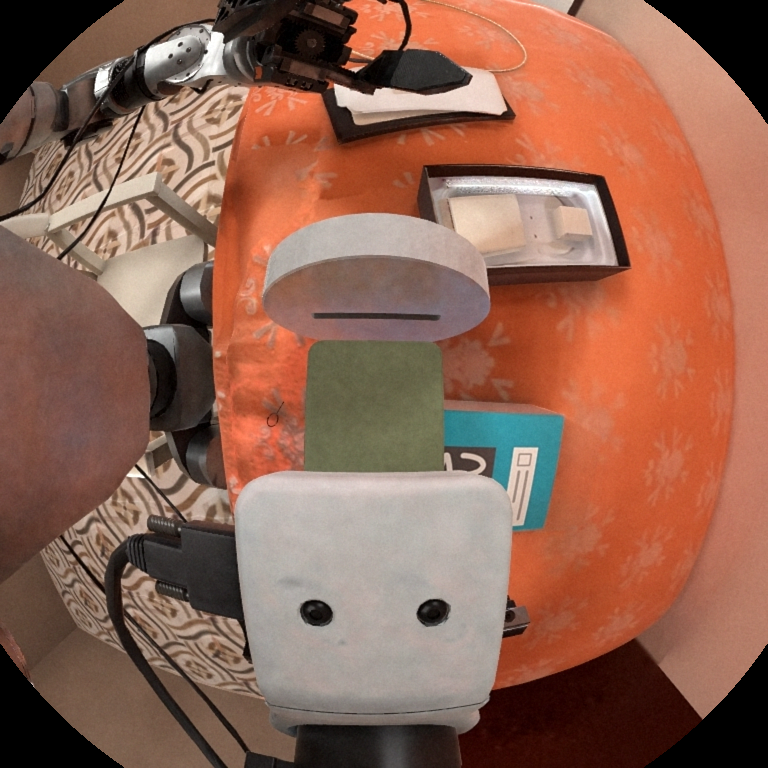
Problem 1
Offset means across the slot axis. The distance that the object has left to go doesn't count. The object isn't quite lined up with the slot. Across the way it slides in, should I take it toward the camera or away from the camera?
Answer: away
